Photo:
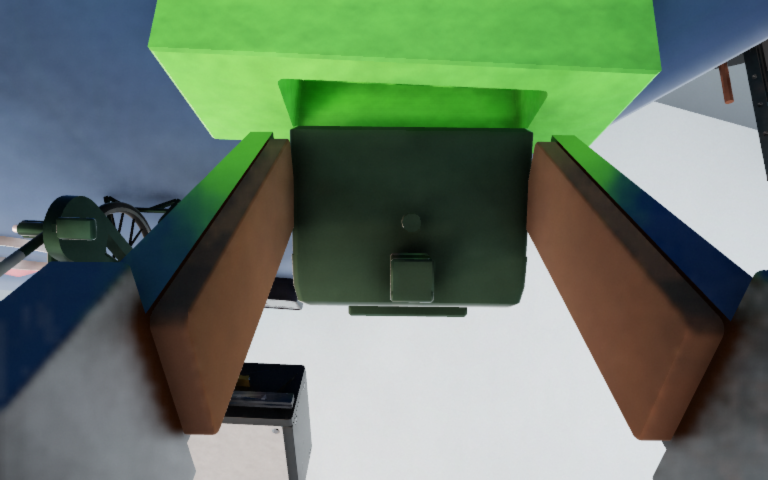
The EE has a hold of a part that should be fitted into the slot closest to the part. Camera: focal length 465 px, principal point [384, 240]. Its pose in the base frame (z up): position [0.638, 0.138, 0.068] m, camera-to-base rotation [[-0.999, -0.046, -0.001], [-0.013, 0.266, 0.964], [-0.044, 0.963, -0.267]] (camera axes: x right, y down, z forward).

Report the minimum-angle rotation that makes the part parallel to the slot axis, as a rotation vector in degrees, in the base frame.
[20, 2, 0]
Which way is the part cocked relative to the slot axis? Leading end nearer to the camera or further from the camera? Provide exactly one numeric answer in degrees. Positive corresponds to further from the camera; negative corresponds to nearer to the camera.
-20
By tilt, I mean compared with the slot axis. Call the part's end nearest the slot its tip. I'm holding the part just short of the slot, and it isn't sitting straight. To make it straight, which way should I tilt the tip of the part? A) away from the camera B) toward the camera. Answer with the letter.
A
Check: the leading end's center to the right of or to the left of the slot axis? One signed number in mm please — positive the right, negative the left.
0
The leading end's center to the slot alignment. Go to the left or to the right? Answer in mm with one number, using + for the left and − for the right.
0
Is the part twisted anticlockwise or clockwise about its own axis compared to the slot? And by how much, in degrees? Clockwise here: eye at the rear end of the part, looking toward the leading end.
0 deg
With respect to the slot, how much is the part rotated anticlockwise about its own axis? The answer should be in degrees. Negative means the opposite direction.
0
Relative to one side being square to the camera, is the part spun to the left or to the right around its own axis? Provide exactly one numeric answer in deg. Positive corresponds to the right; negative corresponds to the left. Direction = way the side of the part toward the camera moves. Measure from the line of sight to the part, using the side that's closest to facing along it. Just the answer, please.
+3
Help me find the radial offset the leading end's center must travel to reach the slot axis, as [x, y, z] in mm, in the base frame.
[0.1, -0.2, 0.0]
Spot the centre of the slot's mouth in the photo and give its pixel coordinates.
[409, 112]
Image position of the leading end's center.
[409, 132]
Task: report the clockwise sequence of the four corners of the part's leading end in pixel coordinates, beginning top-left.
[288, 124], [535, 127], [513, 138], [302, 135]
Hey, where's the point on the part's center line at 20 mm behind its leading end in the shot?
[408, 239]
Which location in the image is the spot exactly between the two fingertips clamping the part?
[410, 180]
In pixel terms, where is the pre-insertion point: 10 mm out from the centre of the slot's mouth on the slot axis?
[408, 161]
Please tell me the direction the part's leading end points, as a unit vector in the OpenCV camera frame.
[0.01, -1.00, -0.09]
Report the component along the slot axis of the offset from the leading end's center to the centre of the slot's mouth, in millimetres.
4
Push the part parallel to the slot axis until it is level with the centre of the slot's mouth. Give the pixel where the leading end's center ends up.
[410, 113]
